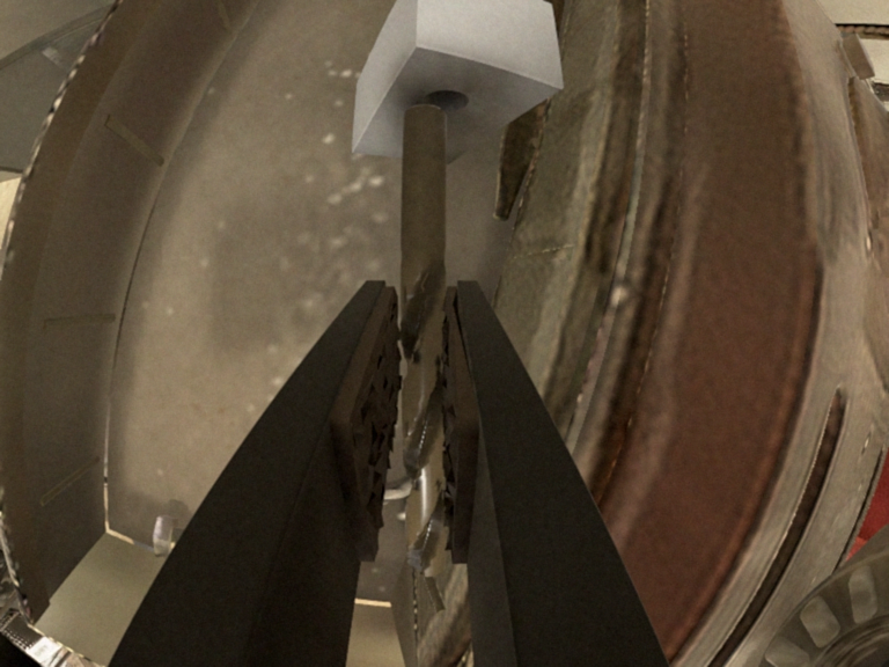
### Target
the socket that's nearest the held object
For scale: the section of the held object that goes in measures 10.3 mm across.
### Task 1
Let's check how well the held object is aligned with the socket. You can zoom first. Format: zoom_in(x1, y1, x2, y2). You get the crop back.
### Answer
zoom_in(300, 60, 550, 310)
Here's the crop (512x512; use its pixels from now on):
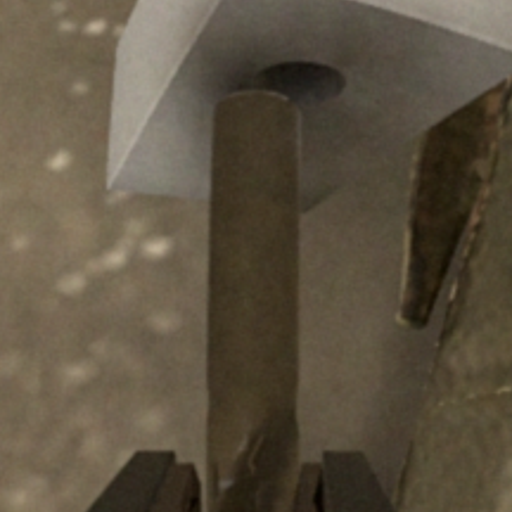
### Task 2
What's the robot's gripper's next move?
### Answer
Shift the held object 5.1 mm right and 1.8 mm toward the camera. Then slide it straight in.
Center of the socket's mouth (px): (299, 83)
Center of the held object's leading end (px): (255, 107)
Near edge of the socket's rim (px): (300, 60)
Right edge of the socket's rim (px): (346, 85)
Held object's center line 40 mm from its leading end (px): (252, 436)
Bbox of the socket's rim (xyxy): [252, 61, 345, 104]
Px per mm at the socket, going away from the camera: 3.9
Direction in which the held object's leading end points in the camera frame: [0.00, -1.00, -0.07]
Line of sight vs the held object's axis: 61 degrees
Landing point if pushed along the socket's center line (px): (256, 90)
